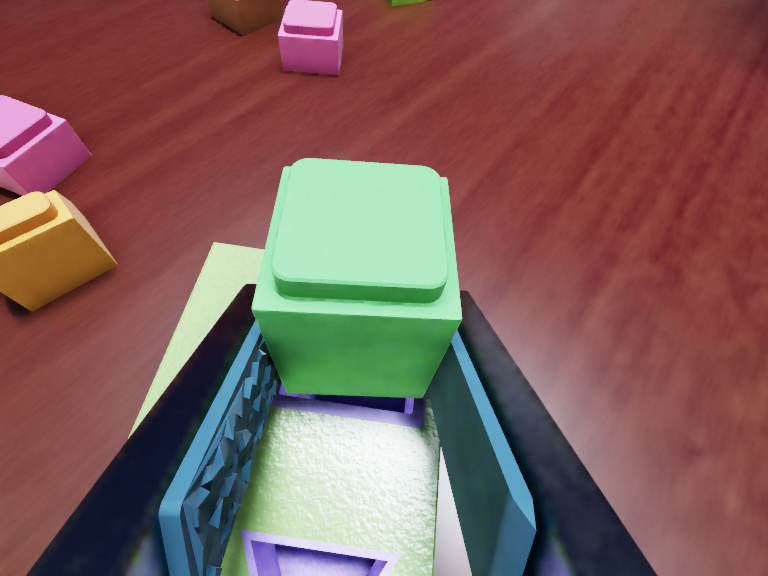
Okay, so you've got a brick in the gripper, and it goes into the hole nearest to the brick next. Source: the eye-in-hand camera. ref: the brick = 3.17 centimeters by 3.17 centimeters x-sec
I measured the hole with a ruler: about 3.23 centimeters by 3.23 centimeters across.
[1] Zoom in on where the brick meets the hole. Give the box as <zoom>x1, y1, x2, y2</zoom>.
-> <zoom>240, 170, 560, 490</zoom>
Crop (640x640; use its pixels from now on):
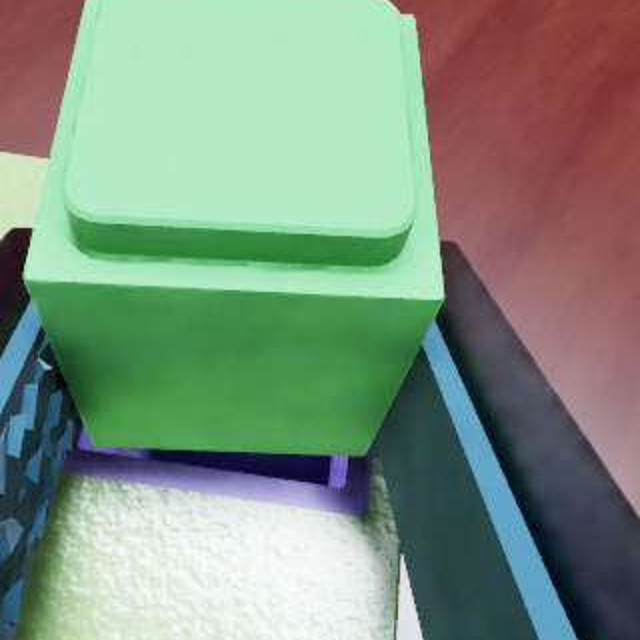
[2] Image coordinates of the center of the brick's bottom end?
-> (236, 327)
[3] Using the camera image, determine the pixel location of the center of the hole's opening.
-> (233, 343)
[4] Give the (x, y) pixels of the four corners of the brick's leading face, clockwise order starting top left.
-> (125, 217), (357, 229), (366, 457), (90, 446)
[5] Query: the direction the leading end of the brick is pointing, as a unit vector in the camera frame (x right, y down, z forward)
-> [-0.07, 0.54, 0.84]
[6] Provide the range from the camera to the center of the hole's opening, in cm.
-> 10.4 cm
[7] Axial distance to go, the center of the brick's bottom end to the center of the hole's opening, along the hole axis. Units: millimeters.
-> 3.6 mm
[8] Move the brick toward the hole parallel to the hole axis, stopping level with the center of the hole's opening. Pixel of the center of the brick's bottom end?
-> (236, 339)
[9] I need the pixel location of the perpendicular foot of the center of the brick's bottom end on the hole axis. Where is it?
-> (233, 332)
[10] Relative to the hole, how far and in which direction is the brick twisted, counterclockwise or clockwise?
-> It's twisted 6° counterclockwise.
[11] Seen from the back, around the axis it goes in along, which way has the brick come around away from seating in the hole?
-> Counterclockwise
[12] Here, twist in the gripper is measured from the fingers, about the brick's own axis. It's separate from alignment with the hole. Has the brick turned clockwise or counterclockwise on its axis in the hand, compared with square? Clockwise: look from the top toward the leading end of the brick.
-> clockwise
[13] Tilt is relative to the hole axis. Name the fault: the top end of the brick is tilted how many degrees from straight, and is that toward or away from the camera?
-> 3 degrees away from the camera
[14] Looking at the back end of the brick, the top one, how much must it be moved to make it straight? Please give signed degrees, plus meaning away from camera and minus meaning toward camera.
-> -3°
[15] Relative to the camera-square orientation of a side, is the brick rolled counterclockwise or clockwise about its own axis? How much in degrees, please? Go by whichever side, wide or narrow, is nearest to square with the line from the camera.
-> 1 deg clockwise
